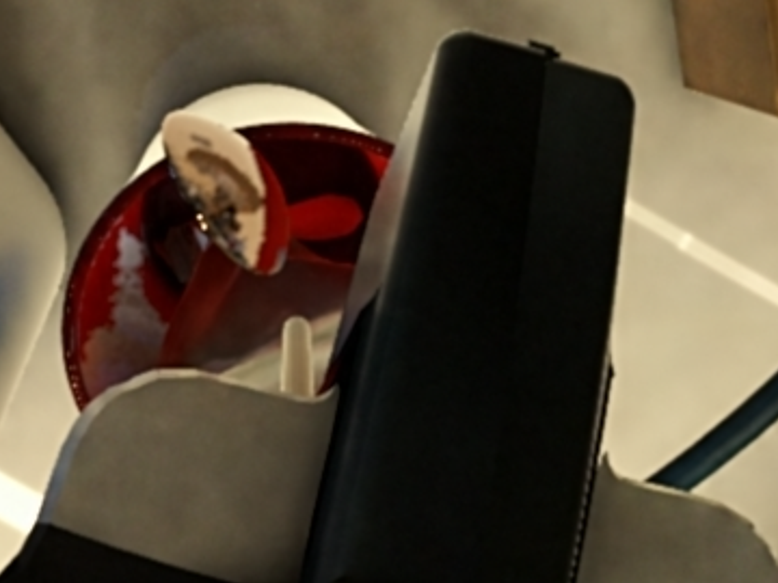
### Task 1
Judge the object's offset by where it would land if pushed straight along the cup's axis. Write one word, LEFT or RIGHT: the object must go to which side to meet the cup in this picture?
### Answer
LEFT

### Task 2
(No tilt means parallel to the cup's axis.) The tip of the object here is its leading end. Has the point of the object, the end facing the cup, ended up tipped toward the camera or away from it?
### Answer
Away from it

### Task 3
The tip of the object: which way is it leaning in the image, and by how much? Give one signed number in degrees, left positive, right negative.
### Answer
-2.8°

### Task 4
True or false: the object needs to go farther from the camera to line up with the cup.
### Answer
True

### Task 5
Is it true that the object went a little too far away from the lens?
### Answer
No

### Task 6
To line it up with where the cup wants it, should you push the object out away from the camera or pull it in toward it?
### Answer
Push out
